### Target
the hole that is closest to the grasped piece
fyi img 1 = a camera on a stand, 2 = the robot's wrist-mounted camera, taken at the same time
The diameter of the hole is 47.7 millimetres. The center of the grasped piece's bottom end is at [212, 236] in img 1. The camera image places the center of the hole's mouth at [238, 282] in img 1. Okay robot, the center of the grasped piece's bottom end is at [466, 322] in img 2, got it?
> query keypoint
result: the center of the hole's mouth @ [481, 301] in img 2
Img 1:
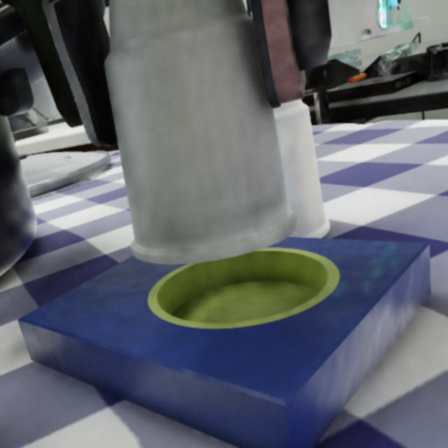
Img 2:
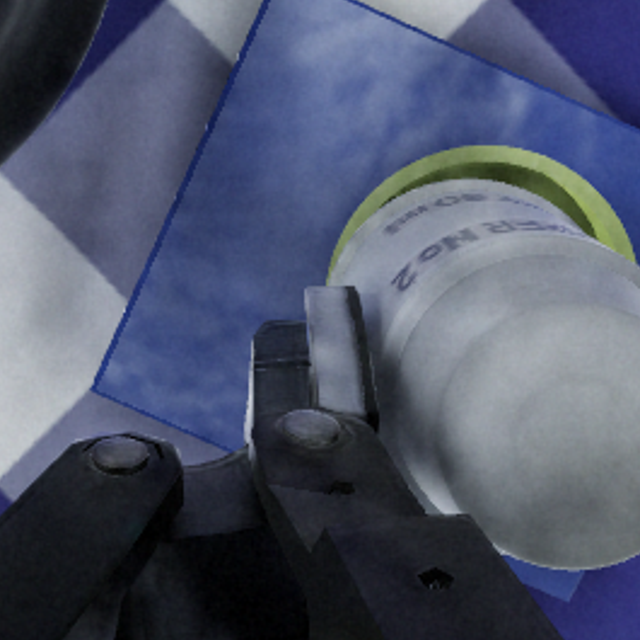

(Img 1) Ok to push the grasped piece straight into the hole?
No. Tilt the grasped piece's tail end 3.4° toward the viewer, pivoting on its leading end. Shift the grasped piece 5.0 mm to the right and 1.0 mm toward the viewer. Then push it straight in.
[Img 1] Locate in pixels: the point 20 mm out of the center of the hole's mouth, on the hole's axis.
[226, 215]
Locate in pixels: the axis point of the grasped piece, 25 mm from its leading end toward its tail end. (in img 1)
[196, 147]
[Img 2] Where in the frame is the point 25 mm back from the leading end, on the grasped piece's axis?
[496, 354]
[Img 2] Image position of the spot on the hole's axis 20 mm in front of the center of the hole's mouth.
[505, 330]
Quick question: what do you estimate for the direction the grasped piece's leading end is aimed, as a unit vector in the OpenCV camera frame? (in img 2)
[0.03, -0.09, 1.00]
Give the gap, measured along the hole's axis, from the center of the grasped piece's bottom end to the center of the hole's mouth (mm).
14.5
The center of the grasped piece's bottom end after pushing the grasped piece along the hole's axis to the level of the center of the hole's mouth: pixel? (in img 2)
[451, 302]
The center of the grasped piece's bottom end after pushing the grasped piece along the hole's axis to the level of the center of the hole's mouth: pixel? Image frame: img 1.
[220, 283]
